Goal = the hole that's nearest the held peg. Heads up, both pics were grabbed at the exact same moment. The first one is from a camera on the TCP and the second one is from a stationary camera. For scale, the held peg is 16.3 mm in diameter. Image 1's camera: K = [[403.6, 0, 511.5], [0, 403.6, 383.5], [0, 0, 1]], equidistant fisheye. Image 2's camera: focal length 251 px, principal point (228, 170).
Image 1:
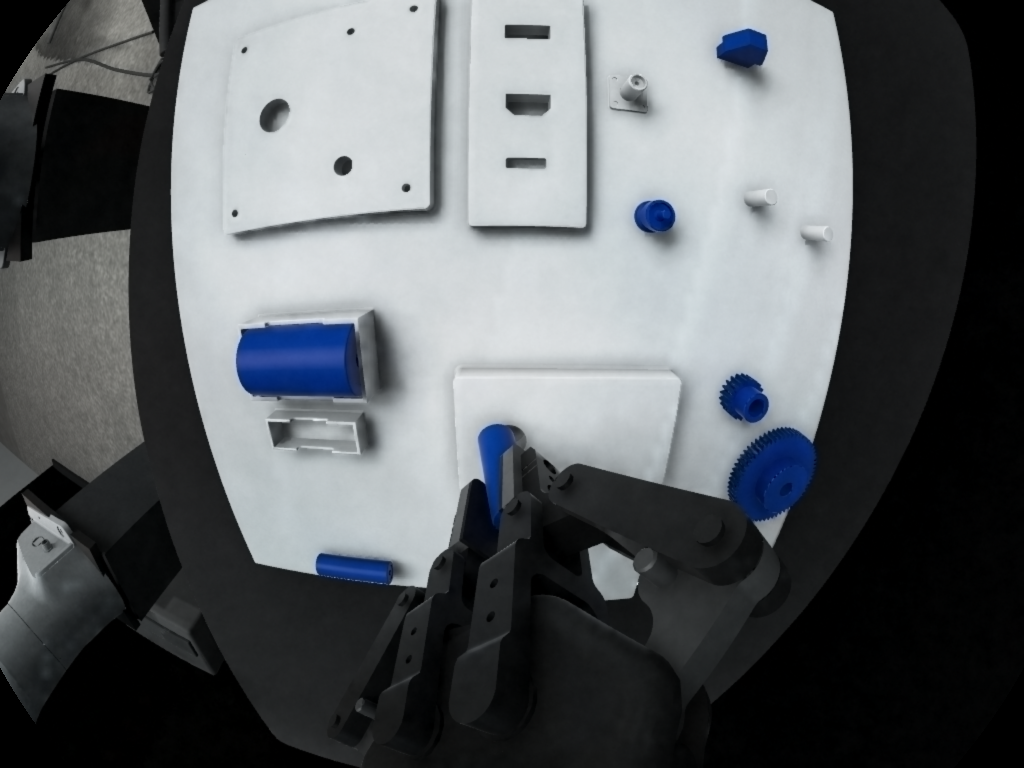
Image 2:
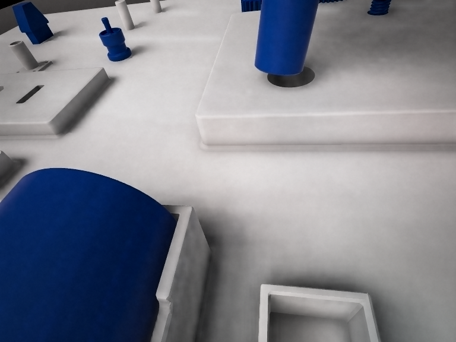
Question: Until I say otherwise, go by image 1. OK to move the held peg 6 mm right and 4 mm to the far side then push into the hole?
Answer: No. Tilt the held peg's rear end 10 deg left and 9 deg to the near side, pivoting on its leading end. Then make that move, and guide it straight in.
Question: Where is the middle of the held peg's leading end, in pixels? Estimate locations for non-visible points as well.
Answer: (495, 438)
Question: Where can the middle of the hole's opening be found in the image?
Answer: (508, 441)
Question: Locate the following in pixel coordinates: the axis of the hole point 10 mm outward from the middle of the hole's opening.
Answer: (508, 452)
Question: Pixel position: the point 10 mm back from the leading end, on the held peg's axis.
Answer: (499, 452)
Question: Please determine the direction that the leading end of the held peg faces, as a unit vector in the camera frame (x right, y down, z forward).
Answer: [-0.17, -0.49, 0.86]
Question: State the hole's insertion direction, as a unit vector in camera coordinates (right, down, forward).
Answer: [0.00, -0.35, 0.94]
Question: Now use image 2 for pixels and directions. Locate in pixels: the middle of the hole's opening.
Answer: (290, 75)
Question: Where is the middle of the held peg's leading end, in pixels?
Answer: (278, 68)
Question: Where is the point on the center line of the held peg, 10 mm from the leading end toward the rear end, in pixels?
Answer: (283, 35)
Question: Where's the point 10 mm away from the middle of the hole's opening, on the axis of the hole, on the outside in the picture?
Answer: (292, 47)
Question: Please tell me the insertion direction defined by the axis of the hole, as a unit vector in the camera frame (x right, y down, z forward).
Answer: [0.12, 0.67, 0.73]
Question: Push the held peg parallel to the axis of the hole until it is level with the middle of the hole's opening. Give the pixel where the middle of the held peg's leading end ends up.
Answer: (277, 83)
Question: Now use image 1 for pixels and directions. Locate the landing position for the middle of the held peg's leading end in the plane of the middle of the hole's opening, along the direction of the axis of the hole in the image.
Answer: (496, 432)
